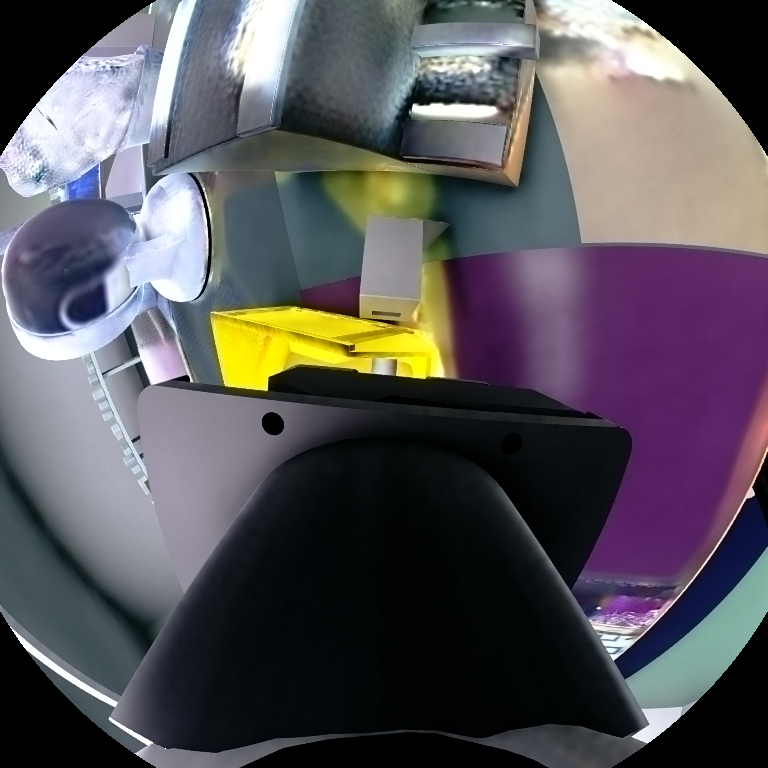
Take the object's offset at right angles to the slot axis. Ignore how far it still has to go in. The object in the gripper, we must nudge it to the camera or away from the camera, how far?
To the camera, 4.0 mm.
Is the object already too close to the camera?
No
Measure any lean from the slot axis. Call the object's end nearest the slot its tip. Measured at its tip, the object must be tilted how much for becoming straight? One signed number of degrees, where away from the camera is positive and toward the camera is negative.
-7°
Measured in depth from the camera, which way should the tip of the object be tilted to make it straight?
Toward the camera
